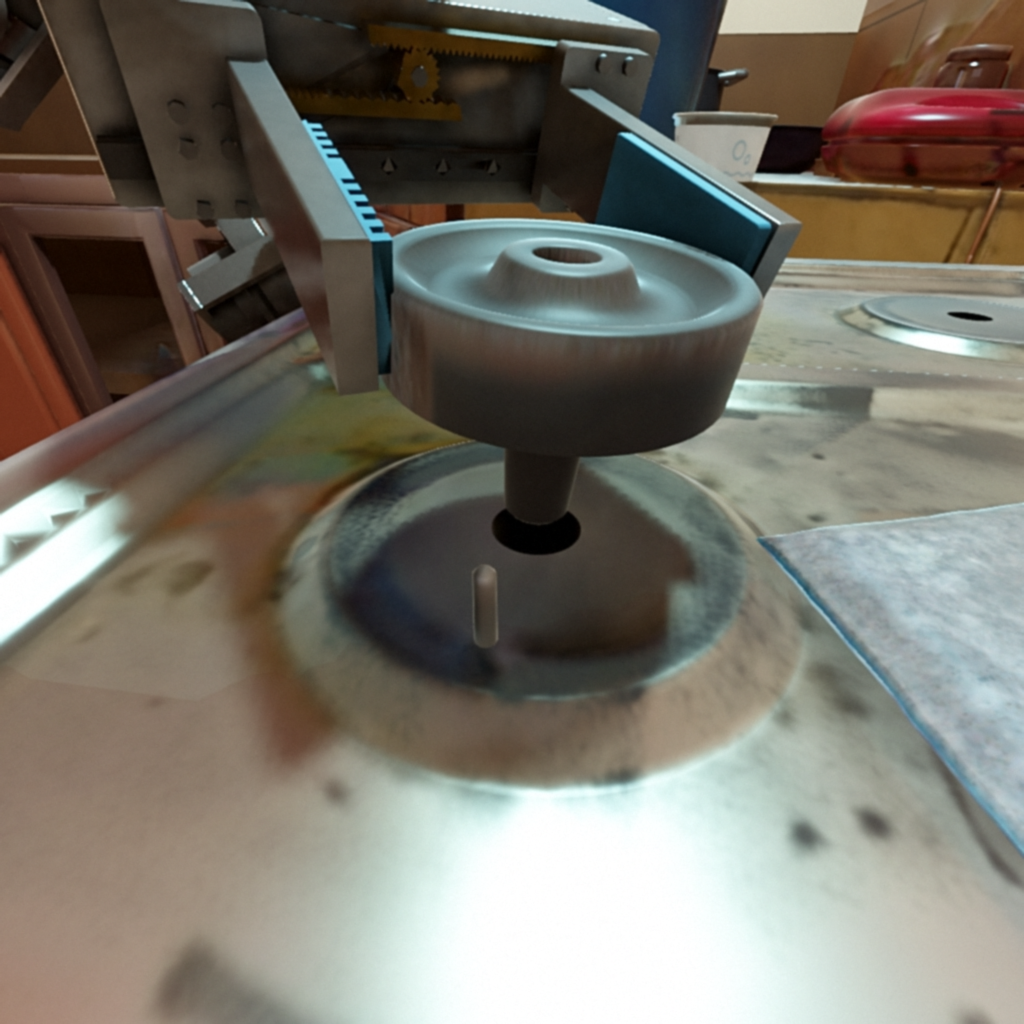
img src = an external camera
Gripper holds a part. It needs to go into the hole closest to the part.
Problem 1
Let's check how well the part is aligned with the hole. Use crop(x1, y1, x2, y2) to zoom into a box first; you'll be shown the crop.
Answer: crop(190, 170, 650, 630)
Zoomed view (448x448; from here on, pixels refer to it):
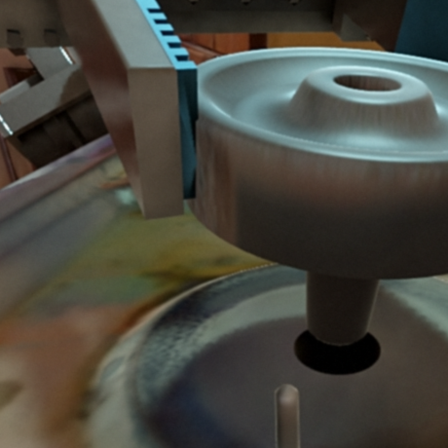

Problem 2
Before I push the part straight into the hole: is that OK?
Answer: Not yet. Swing the part's top 4 deg to the left and 5 deg away from the viewer, pivoting on its lower end. Then push it straight in.

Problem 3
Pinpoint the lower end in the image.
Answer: [336, 326]

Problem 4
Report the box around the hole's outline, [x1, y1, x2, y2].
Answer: [293, 323, 380, 375]

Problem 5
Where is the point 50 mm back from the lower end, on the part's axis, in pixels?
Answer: [364, 103]

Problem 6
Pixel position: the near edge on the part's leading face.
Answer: [335, 347]

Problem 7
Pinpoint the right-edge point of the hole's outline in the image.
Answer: [381, 349]

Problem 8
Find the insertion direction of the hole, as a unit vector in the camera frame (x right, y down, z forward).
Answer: [-0.01, 0.83, 0.56]

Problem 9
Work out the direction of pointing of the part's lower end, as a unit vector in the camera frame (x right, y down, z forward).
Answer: [-0.07, 0.77, 0.64]

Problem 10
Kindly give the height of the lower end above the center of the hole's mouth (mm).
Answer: 6.3 mm

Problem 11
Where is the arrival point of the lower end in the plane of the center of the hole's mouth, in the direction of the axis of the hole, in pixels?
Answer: [335, 348]
